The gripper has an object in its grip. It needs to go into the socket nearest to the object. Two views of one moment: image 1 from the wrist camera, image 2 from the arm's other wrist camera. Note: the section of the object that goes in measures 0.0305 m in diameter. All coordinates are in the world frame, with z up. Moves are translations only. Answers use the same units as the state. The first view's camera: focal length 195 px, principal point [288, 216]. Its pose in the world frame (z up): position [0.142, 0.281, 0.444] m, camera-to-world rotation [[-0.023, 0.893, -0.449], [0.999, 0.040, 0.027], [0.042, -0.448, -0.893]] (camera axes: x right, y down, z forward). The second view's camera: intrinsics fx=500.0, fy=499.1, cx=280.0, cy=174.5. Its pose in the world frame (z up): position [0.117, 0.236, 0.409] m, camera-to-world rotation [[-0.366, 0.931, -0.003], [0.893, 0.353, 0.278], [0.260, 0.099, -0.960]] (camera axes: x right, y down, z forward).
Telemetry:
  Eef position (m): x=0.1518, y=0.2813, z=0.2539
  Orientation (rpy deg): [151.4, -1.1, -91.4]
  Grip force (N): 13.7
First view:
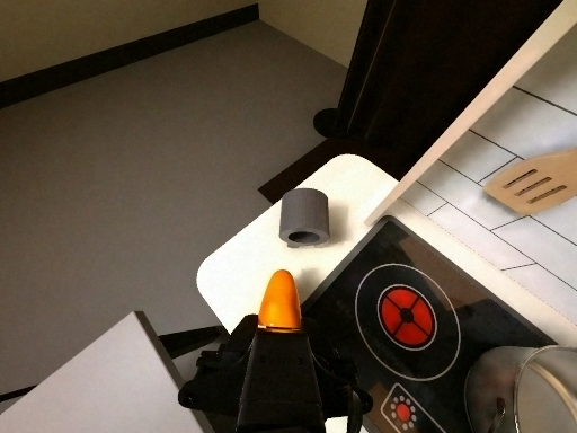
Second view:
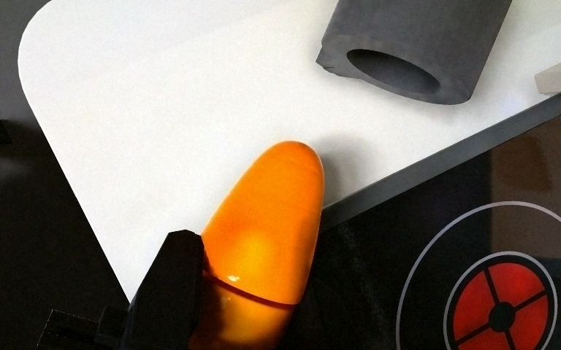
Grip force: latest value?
13.7 N
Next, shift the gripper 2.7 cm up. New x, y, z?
x=0.1518, y=0.2813, z=0.2809
